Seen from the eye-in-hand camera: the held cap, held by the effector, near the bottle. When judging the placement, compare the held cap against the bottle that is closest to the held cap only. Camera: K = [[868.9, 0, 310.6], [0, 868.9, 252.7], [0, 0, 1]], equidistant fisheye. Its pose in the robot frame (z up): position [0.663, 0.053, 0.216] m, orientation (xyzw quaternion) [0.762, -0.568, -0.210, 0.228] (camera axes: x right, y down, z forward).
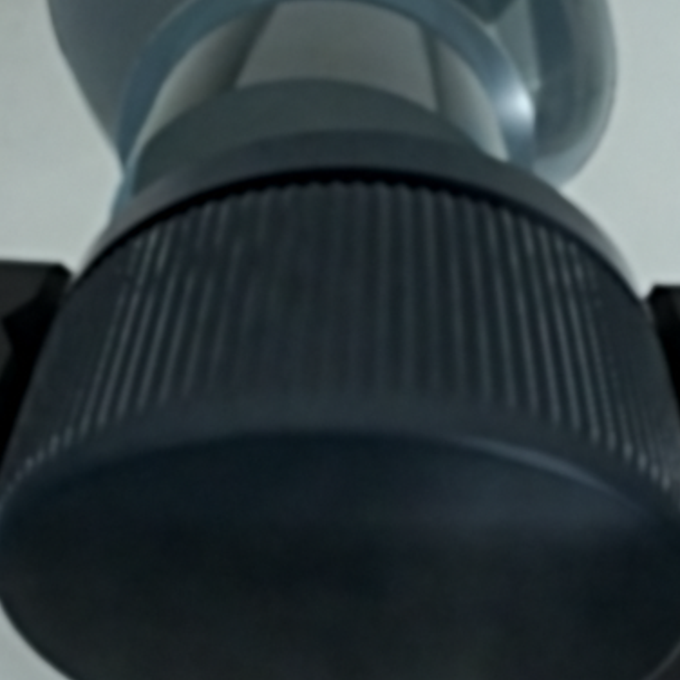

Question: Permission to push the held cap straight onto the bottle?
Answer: No. Swing the held cap's tail end 2.2 deg nearer to the camera, pivoting on its leading end. Move the held cap 3.3 mm to the left. Then guide it straight on.
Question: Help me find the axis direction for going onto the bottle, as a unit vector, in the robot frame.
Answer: [0.00, 0.00, -1.00]
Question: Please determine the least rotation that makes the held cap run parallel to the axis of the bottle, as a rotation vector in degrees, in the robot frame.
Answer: [0, 2, 0]
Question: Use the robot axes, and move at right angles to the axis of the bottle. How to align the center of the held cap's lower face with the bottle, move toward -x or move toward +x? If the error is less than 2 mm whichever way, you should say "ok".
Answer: ok
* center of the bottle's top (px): (313, 273)
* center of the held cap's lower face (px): (354, 390)
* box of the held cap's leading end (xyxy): [62, 129, 650, 550]
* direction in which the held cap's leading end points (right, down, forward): [0.06, -0.62, 0.78]
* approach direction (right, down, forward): [0.06, -0.59, 0.81]
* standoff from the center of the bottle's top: 12.4 mm
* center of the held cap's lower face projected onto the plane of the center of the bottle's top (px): (357, 275)
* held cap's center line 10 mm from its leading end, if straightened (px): (349, 512)
